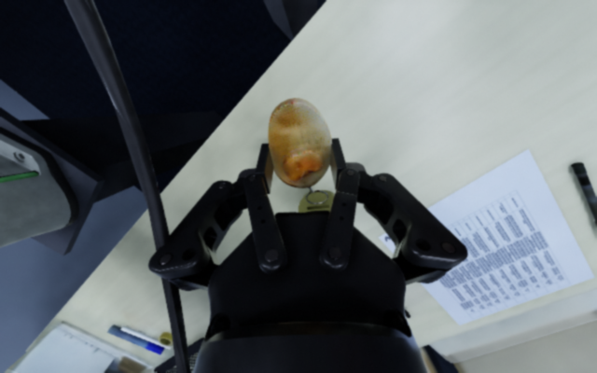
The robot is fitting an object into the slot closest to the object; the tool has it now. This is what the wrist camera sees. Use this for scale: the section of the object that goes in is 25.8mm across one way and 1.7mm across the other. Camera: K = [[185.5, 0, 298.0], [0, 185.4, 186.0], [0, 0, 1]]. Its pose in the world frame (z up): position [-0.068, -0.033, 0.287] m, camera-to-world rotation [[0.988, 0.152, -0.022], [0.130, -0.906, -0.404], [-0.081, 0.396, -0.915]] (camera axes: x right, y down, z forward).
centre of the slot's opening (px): (318,207)
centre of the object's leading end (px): (317,203)
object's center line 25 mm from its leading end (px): (316,191)
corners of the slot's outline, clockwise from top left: (306,206), (329,204), (330,207), (306,209)
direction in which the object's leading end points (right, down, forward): [0.15, 0.62, 0.77]
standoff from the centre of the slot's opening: 11 mm
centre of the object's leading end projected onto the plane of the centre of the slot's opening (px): (318,209)

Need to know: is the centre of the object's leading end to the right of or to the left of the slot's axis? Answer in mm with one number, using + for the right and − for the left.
0

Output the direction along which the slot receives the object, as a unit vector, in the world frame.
[0.24, -0.84, -0.48]

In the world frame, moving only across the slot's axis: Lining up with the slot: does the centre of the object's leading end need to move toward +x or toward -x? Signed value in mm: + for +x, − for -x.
-1

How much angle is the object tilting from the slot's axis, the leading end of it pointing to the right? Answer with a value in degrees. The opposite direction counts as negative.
-1.0

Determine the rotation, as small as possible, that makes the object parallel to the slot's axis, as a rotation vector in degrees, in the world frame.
[1, 0, 1]

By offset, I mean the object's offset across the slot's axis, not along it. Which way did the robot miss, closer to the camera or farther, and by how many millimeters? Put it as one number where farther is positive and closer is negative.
-2 mm

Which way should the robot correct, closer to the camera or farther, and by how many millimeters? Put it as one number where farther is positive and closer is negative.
+2 mm
